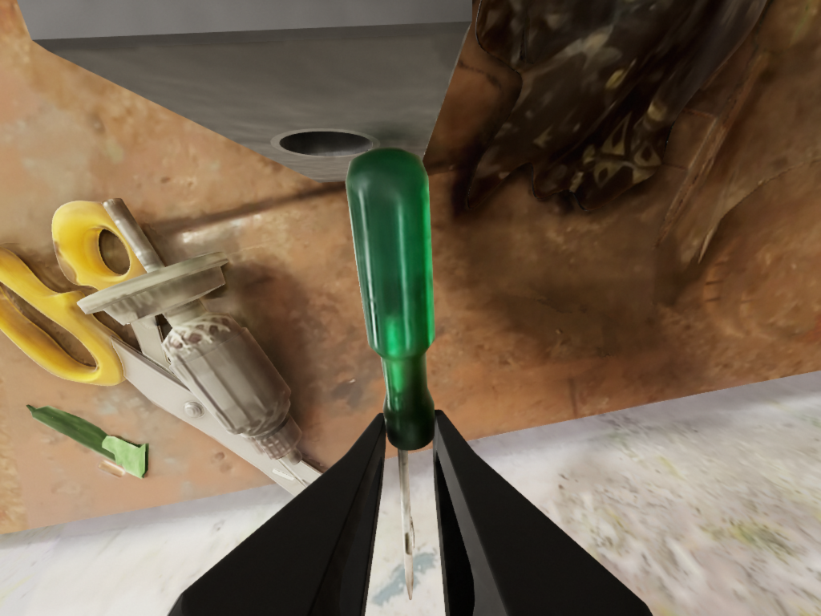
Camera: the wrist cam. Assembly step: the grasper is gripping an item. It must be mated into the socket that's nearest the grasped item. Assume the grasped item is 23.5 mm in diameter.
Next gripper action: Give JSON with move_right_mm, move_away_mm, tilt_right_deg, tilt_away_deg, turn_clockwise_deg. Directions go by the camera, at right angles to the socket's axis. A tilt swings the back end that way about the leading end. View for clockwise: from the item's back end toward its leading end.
{"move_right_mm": -15.7, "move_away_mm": 8.1, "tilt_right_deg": -1, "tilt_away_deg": -1, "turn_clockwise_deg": 0}
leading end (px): [384, 149]
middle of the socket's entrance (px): [328, 145]
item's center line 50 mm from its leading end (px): [399, 318]
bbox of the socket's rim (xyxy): [279, 131, 373, 156]
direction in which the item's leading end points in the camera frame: [-0.07, -0.95, -0.31]
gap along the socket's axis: 3.1 mm
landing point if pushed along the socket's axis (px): [383, 136]
